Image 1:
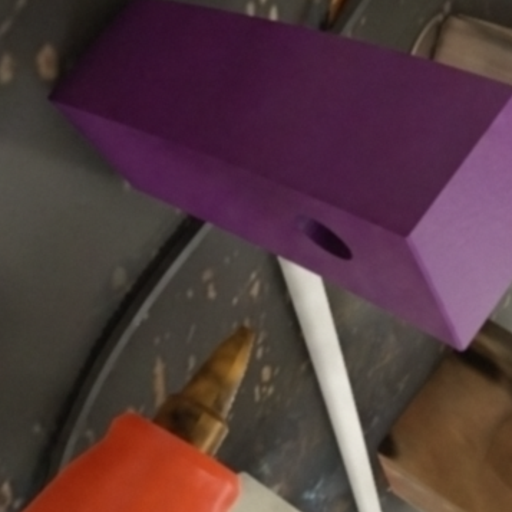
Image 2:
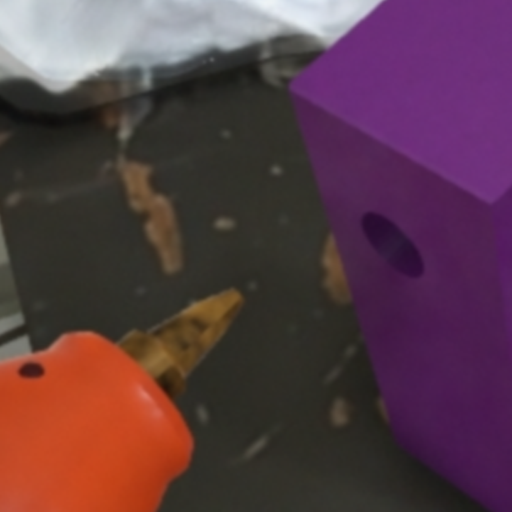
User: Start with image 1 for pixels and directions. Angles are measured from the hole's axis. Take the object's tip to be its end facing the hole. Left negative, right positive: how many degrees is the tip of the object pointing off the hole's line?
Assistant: -6°

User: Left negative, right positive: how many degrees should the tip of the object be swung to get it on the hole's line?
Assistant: 6°

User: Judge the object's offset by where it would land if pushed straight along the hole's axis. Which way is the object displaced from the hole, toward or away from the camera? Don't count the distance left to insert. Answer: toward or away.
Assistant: toward

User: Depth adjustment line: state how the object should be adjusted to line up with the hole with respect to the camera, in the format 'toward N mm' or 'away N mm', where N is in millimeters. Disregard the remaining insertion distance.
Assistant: away 9 mm

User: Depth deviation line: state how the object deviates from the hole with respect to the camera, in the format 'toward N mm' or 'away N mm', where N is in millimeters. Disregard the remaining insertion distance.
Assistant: toward 9 mm

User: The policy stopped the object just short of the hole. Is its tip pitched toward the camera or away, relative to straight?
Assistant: Its tip is pitched away from the camera.

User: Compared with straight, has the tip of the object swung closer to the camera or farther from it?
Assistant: farther
